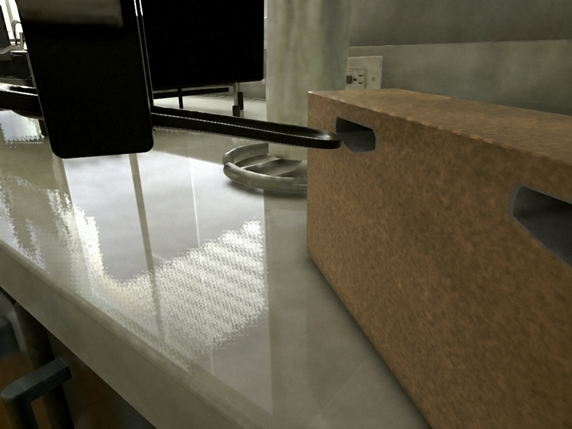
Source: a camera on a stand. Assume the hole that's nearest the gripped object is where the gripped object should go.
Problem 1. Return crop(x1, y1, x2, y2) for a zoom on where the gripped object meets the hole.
crop(110, 0, 400, 290)
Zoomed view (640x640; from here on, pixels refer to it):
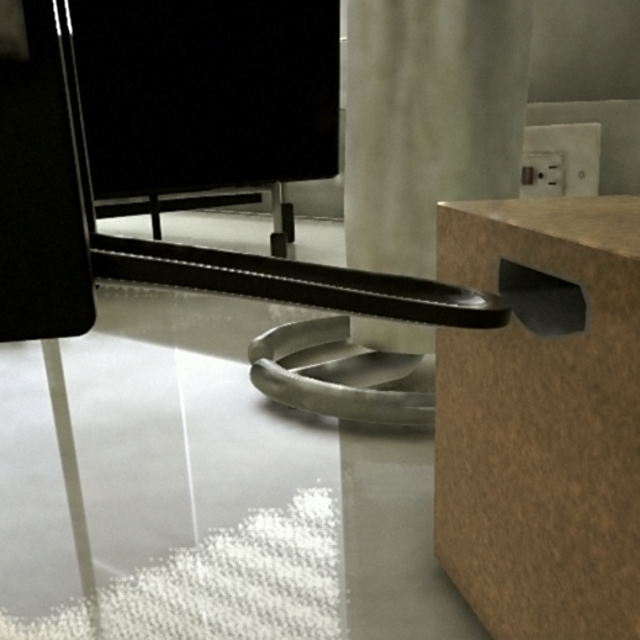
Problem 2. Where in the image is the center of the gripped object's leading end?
[503, 307]
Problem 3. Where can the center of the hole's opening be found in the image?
[537, 302]
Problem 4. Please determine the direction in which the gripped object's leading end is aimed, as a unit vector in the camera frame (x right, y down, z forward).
[0.95, 0.01, 0.30]
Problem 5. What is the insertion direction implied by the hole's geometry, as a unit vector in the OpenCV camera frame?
[0.96, -0.11, 0.25]
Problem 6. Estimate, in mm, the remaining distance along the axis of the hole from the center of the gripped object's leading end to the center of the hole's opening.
5.5 mm
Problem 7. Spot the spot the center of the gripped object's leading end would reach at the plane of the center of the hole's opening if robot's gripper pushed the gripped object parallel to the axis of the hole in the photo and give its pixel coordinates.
[540, 305]
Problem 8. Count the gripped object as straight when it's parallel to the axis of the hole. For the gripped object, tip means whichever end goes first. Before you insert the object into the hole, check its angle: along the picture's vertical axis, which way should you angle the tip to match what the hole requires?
Up
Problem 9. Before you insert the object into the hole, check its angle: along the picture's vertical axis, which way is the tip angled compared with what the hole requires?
Down
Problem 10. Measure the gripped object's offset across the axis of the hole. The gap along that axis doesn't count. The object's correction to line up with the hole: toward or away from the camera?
Away
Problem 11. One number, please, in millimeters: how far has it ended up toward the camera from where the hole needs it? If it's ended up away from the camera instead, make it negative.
+1.0 mm
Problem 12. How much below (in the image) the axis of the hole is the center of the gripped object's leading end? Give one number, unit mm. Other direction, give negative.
0.3
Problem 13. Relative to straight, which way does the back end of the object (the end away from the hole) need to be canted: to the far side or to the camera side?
Far side
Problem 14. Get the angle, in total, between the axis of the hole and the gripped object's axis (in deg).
8°
